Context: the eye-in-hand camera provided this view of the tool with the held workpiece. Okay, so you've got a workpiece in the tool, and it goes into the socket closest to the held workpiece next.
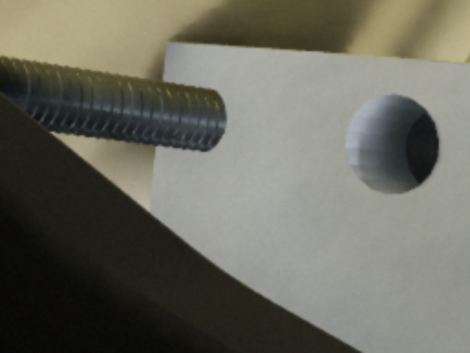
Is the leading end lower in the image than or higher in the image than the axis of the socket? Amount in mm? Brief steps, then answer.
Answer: Leading end at [210, 120], socket at [391, 143]
Gap along the axis ≈ 28.8 mm
Pushed straight in, it lands at [371, 140]
Its miss has a component of 1.1 px up in the image
Scale that way ≈ 10.7 px/mm
Offset = 1.1 / 10.7 = 0.1 mm
Final answer: 0.1 mm higher
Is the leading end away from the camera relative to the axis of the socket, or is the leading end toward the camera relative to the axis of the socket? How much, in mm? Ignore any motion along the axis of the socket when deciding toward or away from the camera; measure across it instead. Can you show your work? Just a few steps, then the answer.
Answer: Leading end at [210, 120], socket at [391, 143]
Gap along the axis ≈ 28.8 mm
Pushed straight in, it lands at [371, 140]
Its miss has a component of 20.5 px away from the camera
Scale that way ≈ 9.91 px/mm
Offset = 20.5 / 9.91 = 2.1 mm
Final answer: 2.1 mm away
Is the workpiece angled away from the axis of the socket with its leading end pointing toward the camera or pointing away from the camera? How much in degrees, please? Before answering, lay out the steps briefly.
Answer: Leading end at [210, 120]
10 mm back along its center line: [106, 105]
If it were straight, that would be at [137, 111]
The difference has a component of 36.3 px away from the camera
At about 11.08 px/mm, that's 36.3 / 11.08 = 3.3 mm
Its rear end leans asin(3.3 / 10) = 19° that way, so its leading end points toward the camera
Final answer: 19° toward
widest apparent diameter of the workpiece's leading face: 63 px
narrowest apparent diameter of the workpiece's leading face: 40 px
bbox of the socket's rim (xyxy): [346, 93, 438, 194]
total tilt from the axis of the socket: 19°
